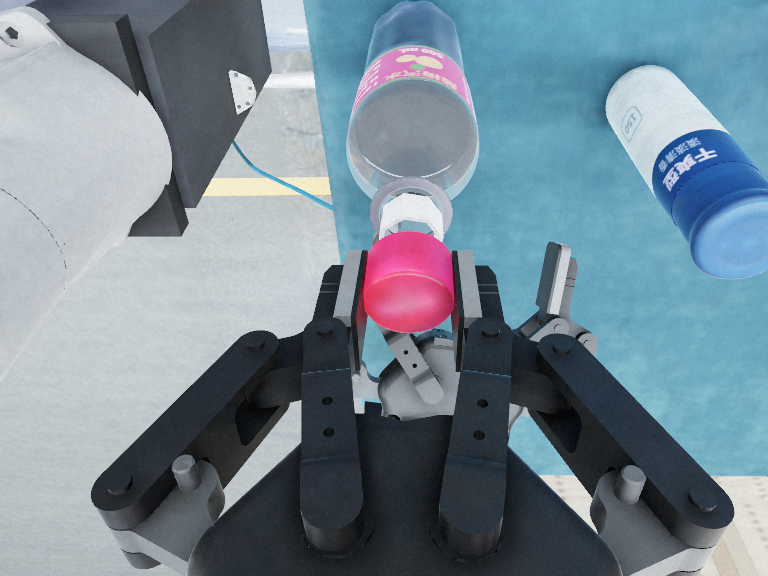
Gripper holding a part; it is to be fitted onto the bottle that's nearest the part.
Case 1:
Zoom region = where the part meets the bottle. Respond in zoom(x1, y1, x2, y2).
zoom(330, 180, 510, 360)
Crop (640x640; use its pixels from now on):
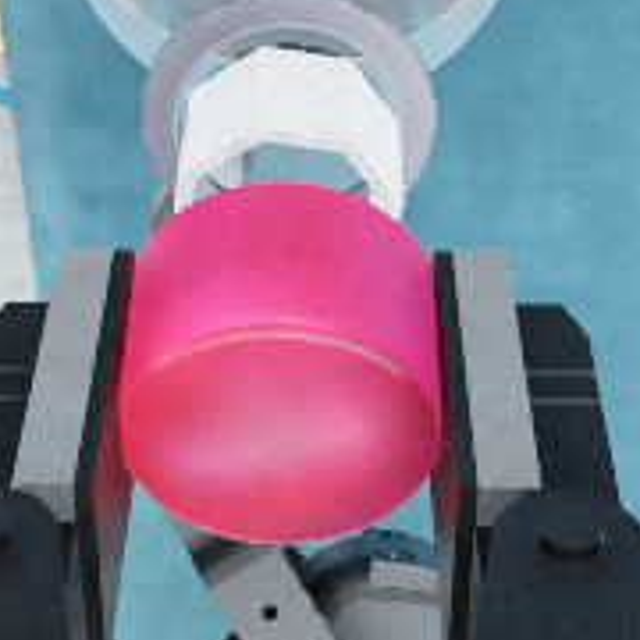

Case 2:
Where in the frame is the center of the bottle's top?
[285, 226]

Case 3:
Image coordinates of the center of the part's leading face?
[283, 302]

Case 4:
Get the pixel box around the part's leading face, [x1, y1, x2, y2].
[129, 182, 437, 410]

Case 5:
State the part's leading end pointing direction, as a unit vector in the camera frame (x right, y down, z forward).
[0.06, -0.70, 0.71]

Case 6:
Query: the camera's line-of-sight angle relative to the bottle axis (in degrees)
35°

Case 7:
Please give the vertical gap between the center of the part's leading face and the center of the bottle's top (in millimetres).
15.9 mm

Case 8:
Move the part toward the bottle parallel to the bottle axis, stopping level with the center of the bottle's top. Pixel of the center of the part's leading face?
[285, 208]

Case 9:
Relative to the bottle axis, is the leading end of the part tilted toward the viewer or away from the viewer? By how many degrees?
toward, 5°

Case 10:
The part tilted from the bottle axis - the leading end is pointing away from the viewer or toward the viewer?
toward

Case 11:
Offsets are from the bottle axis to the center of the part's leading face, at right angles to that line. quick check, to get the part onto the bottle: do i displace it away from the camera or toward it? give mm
away from the camera, 2.3 mm

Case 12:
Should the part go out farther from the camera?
Yes

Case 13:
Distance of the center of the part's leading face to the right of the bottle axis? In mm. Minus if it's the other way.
0.0

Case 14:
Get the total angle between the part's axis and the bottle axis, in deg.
5°
